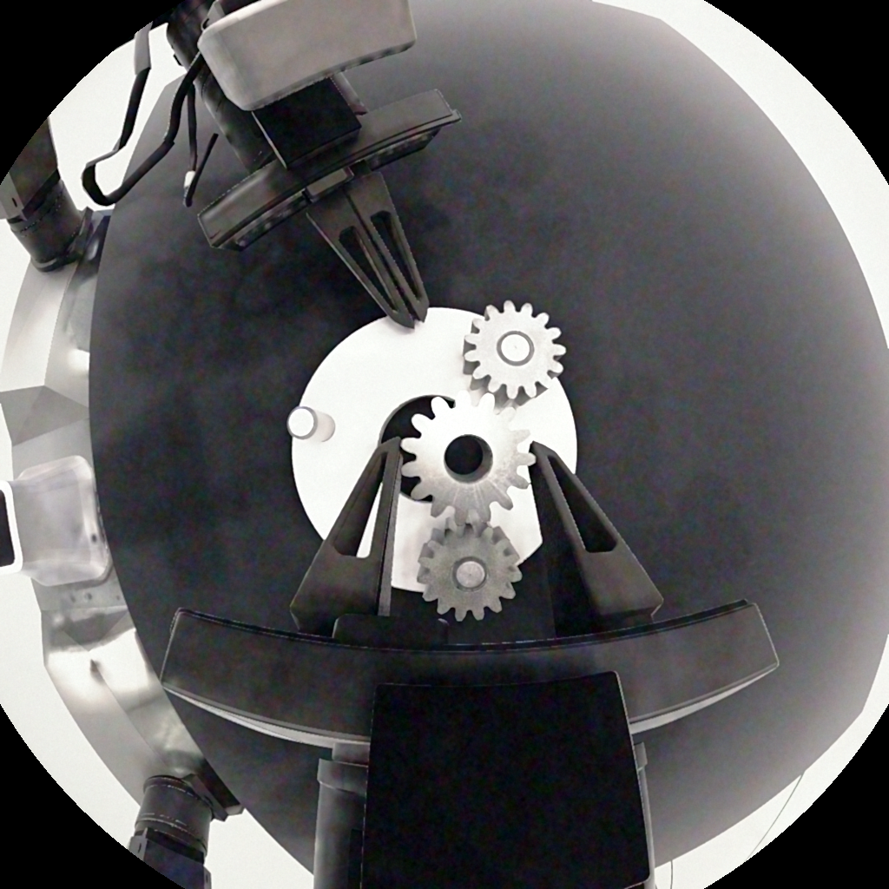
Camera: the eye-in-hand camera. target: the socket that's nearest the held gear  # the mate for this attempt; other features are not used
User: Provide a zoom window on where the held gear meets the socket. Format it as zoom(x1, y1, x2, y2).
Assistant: zoom(270, 320, 540, 590)
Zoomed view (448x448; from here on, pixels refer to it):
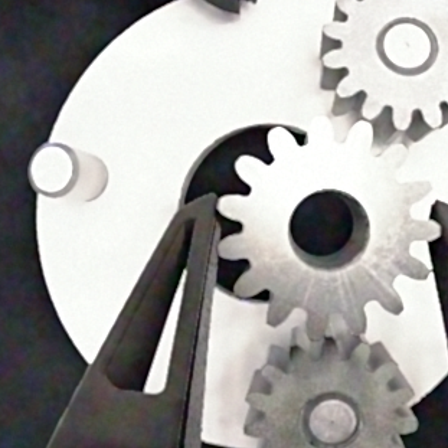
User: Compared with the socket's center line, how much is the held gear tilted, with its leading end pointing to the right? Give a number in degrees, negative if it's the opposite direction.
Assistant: -2
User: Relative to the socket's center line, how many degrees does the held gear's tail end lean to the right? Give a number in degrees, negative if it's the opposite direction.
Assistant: 2
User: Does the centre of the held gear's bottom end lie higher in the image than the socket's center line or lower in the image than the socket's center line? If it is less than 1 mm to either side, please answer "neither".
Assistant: lower
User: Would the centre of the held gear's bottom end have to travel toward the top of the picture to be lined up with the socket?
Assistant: yes
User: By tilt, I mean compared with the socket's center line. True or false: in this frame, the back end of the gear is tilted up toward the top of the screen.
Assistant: False
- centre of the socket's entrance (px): [267, 213]
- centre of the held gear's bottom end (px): [320, 223]
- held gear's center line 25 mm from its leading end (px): [328, 228]
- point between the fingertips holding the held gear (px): [325, 208]
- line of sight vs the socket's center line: 4 deg
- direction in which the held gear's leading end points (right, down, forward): [-0.01, -0.01, 1.00]
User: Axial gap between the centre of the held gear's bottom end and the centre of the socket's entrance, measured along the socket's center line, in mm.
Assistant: Can't tell exactly from nearly end-on: roughly 17 to 34 mm. A side view would settle it.
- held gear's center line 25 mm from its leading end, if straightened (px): [324, 222]
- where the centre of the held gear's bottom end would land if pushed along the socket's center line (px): [318, 224]
